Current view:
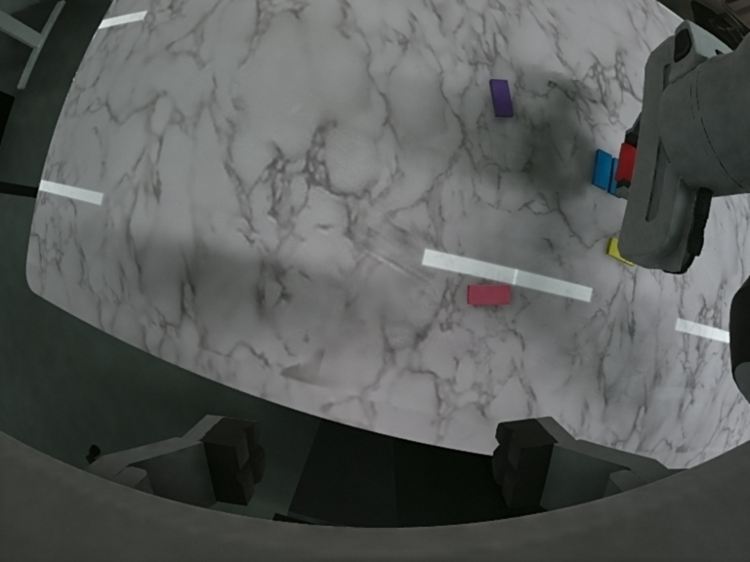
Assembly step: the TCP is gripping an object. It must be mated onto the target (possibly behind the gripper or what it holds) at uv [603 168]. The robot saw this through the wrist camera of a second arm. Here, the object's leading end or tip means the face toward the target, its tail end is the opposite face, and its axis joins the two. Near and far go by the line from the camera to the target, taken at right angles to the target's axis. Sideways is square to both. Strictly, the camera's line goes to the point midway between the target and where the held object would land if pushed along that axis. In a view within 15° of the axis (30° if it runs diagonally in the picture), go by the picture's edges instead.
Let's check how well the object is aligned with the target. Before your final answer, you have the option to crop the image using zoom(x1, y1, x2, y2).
zoom(570, 110, 670, 210)
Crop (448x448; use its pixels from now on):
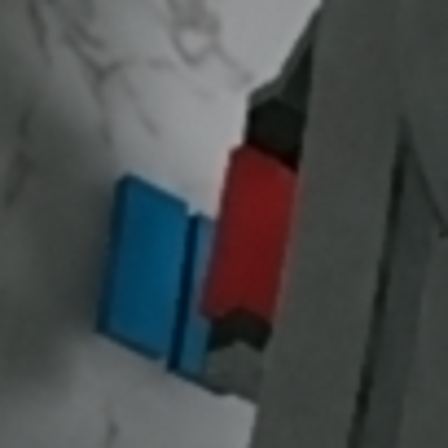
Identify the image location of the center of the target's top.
[150, 263]
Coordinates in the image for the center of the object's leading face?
[244, 248]
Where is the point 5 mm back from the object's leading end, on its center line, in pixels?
[256, 245]
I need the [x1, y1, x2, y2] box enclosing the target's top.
[107, 170, 191, 359]
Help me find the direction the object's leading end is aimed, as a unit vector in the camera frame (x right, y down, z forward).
[0.03, -0.15, 0.99]
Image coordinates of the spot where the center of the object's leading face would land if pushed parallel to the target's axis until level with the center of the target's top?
[156, 279]
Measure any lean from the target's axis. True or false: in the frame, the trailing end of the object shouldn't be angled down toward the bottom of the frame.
True
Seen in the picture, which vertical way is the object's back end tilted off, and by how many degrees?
Down, 4.1°
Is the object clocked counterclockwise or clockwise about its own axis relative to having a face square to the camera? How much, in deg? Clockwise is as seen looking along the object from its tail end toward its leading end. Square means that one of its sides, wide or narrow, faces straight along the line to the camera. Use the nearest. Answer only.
Clockwise, 34.7°
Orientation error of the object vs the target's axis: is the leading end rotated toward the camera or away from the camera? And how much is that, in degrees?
Away, 2.5°
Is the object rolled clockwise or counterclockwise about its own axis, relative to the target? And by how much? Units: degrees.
Clockwise, 2.6°
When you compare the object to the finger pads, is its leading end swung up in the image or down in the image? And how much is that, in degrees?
Unclear from this view: probably between 12.0° up and 23.0° down. I'd look again from closer, or from another side.
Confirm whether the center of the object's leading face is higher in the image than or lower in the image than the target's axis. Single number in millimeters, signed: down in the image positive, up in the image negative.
4.1
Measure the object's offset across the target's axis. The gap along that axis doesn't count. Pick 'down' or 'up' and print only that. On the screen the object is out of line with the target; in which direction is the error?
down
